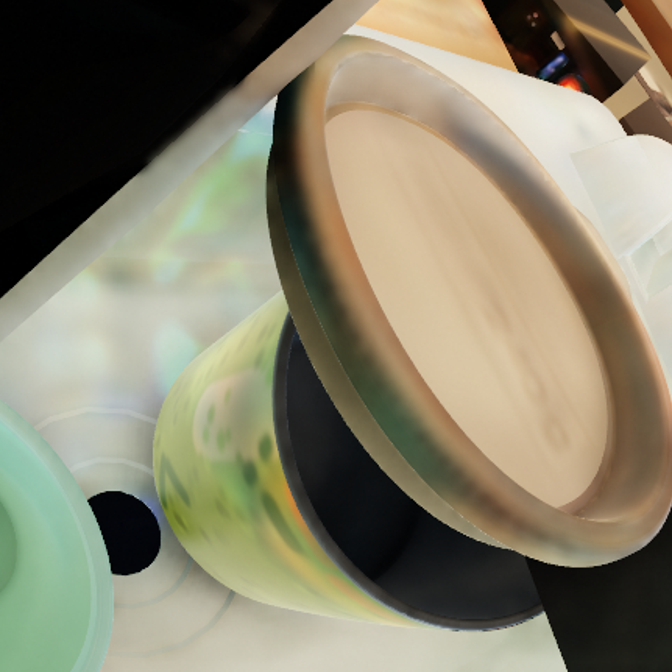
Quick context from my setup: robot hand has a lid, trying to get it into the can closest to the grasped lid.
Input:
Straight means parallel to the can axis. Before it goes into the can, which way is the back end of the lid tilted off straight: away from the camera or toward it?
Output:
The back end is tilted 14.1° away from the camera.
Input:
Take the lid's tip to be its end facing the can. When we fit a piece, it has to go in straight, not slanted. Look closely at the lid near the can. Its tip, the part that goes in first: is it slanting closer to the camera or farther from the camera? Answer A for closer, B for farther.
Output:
A
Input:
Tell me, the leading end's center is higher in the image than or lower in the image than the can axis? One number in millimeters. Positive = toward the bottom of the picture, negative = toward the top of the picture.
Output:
-14
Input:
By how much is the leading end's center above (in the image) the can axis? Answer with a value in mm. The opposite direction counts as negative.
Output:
14
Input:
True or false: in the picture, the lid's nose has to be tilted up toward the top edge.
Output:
True
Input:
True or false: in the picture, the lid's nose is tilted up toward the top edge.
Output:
False
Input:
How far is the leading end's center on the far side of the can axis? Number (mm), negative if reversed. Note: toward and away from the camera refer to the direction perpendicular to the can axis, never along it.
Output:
-9
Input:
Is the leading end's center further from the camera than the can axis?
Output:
no
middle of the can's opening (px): [483, 412]
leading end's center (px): [473, 297]
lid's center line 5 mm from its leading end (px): [507, 275]
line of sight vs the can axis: 45.4°
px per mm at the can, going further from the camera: 5.1
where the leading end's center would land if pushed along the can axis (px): [398, 339]
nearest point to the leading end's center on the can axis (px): [565, 380]
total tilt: 14.6°
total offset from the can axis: 17 mm
